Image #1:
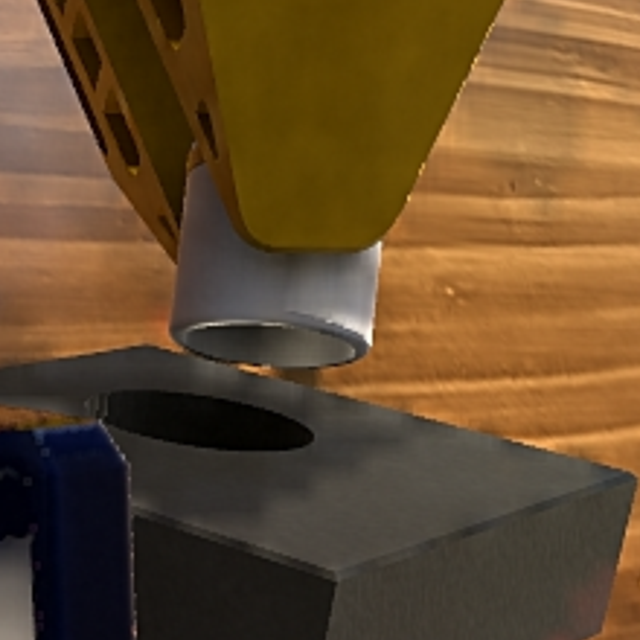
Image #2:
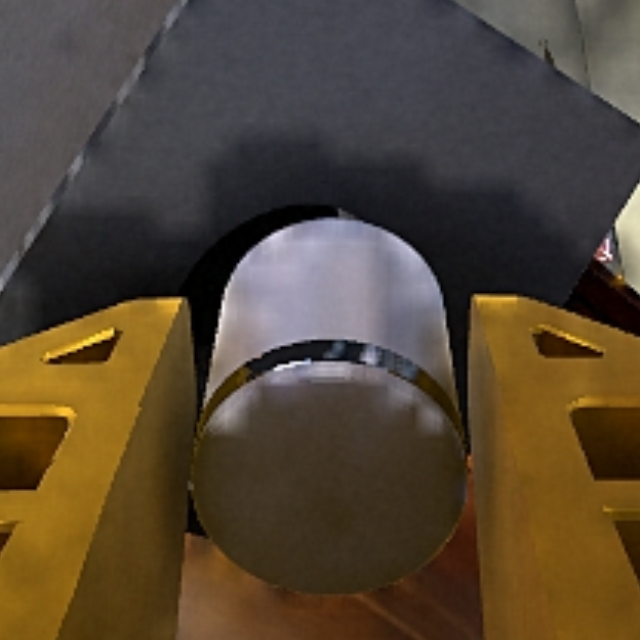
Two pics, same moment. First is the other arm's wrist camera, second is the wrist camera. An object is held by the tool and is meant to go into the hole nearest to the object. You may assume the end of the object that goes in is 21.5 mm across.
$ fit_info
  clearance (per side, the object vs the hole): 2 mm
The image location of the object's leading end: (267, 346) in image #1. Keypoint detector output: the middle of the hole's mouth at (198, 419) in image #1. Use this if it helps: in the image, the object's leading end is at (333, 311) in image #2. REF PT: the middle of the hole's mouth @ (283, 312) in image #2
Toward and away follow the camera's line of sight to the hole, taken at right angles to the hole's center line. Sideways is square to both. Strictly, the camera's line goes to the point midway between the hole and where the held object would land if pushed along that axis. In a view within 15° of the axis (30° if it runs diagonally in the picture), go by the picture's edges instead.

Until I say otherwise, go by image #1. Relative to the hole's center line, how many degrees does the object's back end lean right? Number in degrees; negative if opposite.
-3.1

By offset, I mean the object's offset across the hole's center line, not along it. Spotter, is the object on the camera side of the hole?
Yes

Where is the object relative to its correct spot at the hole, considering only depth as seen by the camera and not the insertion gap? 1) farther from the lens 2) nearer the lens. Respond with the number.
2

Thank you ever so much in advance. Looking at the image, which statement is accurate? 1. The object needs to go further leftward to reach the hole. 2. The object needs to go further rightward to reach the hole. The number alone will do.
1

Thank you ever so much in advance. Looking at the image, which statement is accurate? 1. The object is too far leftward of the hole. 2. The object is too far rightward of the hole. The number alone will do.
2

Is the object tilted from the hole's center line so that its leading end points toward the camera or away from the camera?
Toward
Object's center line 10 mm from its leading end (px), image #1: (277, 258)
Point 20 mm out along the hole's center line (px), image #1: (228, 242)
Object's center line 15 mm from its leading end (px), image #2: (330, 423)
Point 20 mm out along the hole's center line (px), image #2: (365, 438)
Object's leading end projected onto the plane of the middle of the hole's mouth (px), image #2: (296, 261)
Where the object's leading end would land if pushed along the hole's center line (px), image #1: (252, 429)
